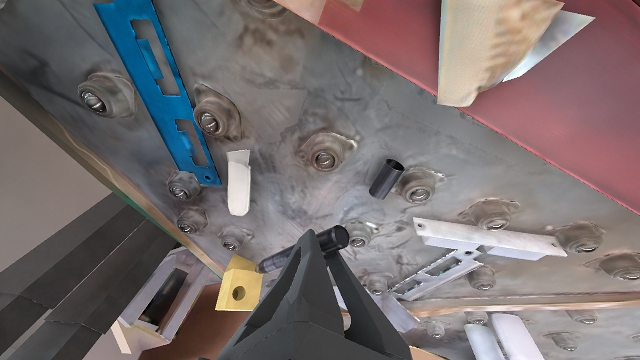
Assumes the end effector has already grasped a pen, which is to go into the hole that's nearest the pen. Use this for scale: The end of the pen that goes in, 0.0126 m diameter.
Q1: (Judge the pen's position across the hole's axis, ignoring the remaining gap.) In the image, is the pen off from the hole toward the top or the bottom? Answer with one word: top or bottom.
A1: top
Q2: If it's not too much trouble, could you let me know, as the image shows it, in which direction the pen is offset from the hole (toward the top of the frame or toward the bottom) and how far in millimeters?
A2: Toward the top of the frame, 16 mm
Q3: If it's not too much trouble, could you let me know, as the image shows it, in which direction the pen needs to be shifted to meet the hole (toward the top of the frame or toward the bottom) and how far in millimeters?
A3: Toward the bottom of the frame, 16 mm
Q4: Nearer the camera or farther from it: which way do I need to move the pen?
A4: Nearer the camera.
